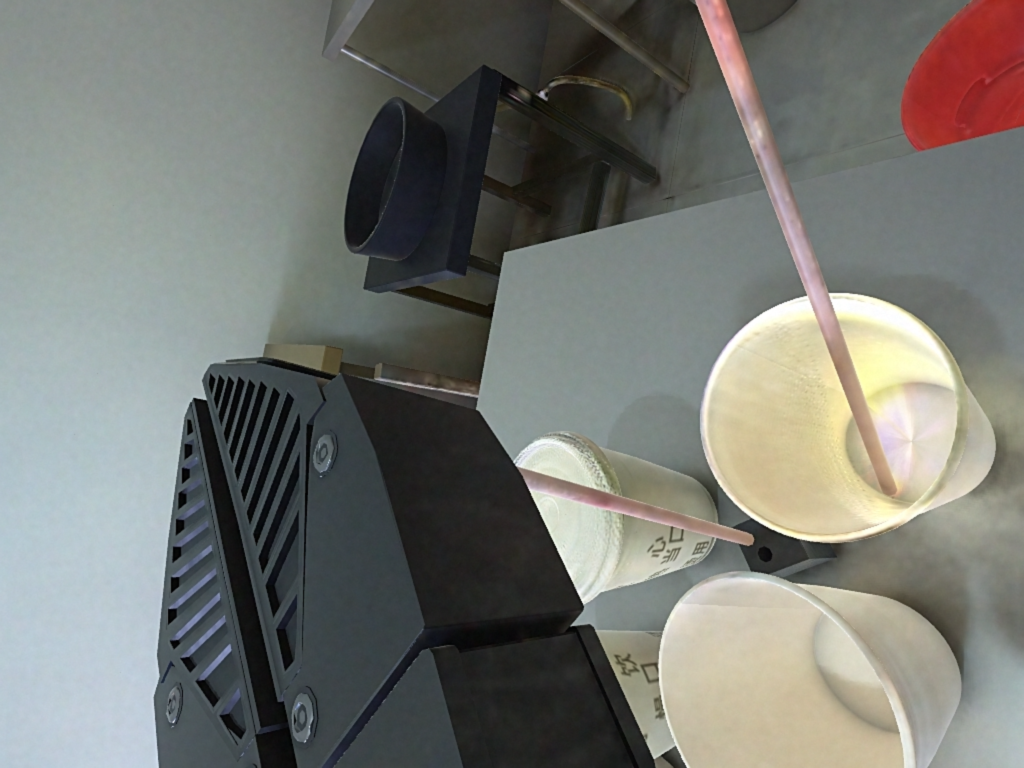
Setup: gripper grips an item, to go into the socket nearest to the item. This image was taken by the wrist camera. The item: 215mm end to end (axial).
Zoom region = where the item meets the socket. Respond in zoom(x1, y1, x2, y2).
zoom(690, 490, 790, 590)
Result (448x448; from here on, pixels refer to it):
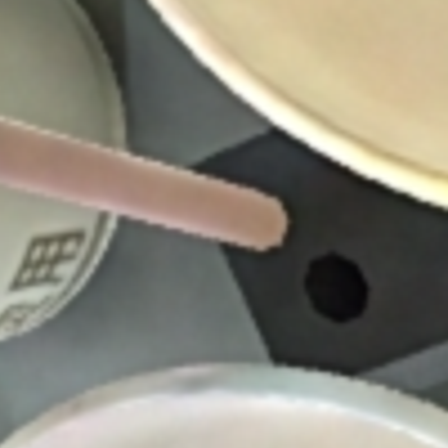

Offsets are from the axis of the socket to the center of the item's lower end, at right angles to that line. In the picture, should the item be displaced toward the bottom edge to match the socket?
Yes

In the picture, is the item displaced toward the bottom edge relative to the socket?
No

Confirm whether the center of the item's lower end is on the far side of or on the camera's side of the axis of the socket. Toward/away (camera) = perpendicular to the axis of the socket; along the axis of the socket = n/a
Far side

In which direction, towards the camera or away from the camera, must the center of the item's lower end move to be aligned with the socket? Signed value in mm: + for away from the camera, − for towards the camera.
-1.2

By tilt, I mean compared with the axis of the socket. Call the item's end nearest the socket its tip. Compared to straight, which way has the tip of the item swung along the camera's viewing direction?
Away from the camera

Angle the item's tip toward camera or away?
toward

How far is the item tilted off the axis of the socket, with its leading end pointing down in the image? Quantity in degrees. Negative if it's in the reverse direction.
7

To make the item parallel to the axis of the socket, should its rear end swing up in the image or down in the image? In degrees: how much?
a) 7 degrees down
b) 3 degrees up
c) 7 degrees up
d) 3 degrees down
a

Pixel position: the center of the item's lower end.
x=261, y=221

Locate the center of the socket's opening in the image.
x=336, y=287

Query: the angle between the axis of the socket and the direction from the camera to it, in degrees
29 degrees

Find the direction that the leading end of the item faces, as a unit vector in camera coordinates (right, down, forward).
[0.74, 0.31, 0.61]

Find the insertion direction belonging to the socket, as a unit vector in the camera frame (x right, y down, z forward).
[0.80, 0.16, 0.57]

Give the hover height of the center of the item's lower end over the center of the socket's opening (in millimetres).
10.0 mm

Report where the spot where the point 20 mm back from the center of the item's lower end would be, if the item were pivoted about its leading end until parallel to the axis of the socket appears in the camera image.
x=149, y=222

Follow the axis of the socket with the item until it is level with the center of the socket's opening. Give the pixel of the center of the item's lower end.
x=313, y=221
